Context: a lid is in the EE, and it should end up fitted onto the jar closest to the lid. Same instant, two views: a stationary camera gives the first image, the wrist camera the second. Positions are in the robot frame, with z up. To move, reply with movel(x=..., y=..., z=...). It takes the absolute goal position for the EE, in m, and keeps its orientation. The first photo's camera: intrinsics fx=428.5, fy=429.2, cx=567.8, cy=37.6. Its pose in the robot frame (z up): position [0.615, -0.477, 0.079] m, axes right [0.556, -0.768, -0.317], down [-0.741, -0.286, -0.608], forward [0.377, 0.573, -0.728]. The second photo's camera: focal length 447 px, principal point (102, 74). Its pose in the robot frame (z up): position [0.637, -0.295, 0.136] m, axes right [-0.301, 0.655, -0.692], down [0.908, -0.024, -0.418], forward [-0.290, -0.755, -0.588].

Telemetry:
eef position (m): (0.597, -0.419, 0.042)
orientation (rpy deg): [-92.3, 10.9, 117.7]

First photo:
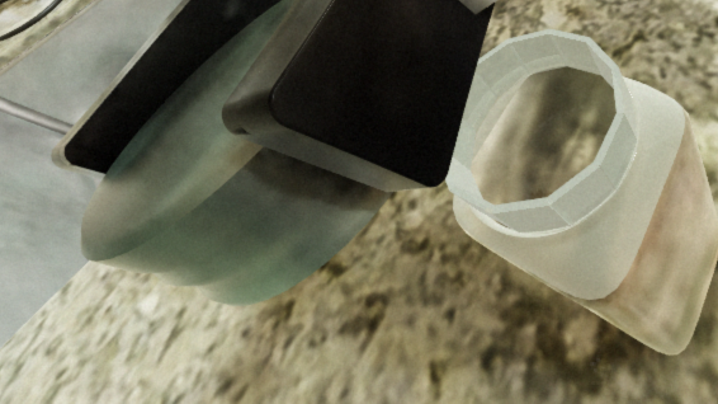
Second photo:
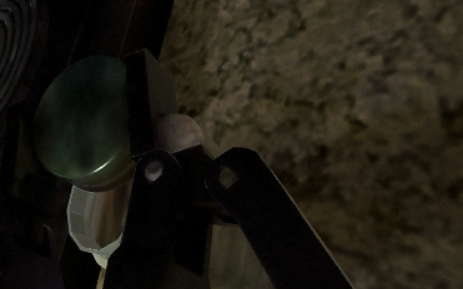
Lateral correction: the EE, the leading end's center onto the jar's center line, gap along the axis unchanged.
movel(x=0.621, y=-0.431, z=0.042)
